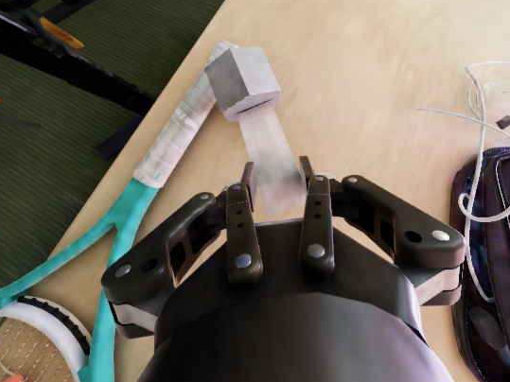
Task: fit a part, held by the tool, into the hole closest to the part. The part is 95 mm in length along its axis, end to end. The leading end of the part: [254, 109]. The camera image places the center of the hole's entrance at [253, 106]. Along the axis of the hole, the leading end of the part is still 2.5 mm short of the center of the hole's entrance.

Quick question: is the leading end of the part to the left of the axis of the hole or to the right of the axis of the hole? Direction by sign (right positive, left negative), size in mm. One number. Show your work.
Leading end at [254, 109], hole at [253, 106]
Gap along the axis ≈ 2.5 mm
Pushed straight in, it lands at [253, 106]
Its miss has a component of 0.1 px left
Scale that way ≈ 1.02 px/mm
Offset = 0.1 / 1.02 = 0.1 mm
Final answer: -0.1

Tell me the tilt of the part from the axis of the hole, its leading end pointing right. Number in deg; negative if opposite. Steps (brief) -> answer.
Leading end at [254, 109]
50 mm back along its center line: [270, 155]
If it were straight, that would be at [274, 156]
The difference has a component of 2.7 px left
At about 1.12 px/mm, that's 2.7 / 1.12 = 2.4 mm
Its tail end leans asin(2.4 / 50) = 3° that way, so its leading end points right
Final answer: 3

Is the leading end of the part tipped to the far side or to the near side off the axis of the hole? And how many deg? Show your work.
If it were straight, the part would be seen about 73° from end-on
It's seen about 58° from end-on
Its tail end leans 73 - 58 = 15° to the near side, so its leading end points to the far side
Final answer: 15° to the far side
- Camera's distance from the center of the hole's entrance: 21.3 cm
